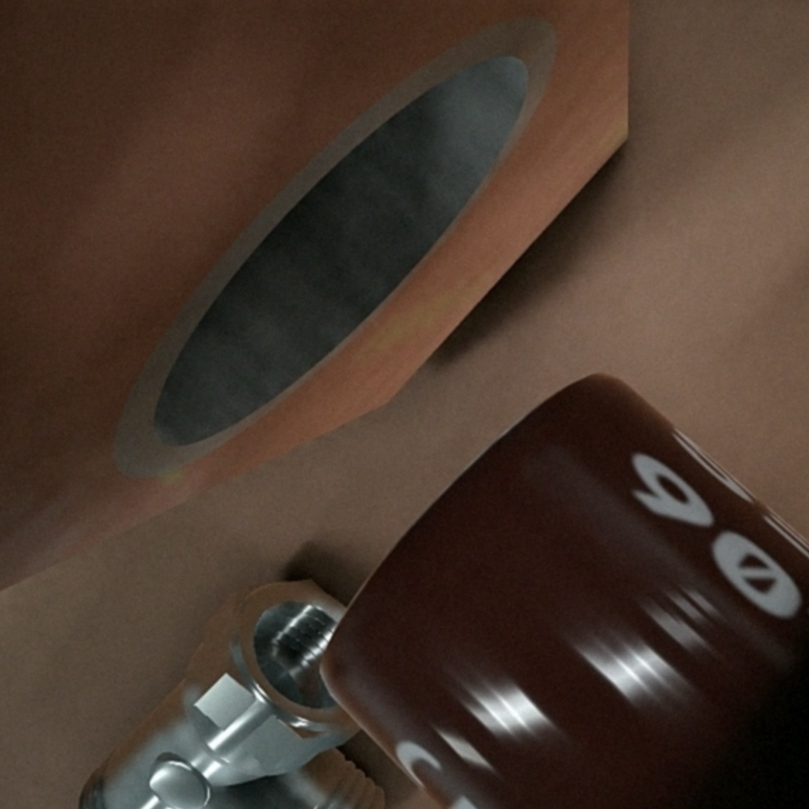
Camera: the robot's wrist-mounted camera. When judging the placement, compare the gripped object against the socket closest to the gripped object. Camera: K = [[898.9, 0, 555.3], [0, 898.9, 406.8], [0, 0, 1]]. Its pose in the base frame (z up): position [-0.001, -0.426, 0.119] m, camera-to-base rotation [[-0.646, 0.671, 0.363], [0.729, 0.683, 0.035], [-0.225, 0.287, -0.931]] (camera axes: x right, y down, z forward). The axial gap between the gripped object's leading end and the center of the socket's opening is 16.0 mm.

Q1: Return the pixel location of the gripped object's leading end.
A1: (469, 520)
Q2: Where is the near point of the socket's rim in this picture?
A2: (311, 188)
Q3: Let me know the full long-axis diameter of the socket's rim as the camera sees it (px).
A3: 524
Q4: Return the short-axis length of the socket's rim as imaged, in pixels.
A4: 129
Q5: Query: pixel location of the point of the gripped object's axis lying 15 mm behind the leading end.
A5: (629, 671)
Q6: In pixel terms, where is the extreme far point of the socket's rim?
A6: (381, 303)
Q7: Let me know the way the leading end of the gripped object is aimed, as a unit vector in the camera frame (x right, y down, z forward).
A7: [-0.73, -0.65, 0.19]
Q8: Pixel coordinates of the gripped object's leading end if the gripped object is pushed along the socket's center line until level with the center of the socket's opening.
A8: (302, 364)
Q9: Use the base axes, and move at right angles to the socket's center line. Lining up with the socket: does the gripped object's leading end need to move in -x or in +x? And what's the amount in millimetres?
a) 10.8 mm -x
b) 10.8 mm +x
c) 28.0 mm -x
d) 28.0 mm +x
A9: a
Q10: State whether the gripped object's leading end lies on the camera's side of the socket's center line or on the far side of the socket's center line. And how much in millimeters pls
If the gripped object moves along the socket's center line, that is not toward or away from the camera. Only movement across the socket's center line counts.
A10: 9.8 mm to the far side
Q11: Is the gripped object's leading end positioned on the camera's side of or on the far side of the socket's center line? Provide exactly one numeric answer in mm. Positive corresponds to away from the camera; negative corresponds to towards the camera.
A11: 9.8
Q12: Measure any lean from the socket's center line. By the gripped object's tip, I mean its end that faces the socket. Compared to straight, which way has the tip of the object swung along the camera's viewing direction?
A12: Away from the camera
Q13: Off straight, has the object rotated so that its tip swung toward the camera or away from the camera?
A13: Away from the camera
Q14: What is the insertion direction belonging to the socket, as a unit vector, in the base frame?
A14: [0.00, -1.00, 0.00]
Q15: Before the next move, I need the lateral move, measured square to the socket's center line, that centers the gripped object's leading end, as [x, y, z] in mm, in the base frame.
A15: [-10.8, 0.0, 5.5]
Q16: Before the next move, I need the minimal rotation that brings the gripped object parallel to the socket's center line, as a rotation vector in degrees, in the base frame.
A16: [-11, 0, -6]
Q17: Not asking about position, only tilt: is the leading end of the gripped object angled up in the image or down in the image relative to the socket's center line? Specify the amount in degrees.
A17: 0 degrees
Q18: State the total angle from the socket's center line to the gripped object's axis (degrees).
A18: 13
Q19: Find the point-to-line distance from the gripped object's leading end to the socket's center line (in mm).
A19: 12.2
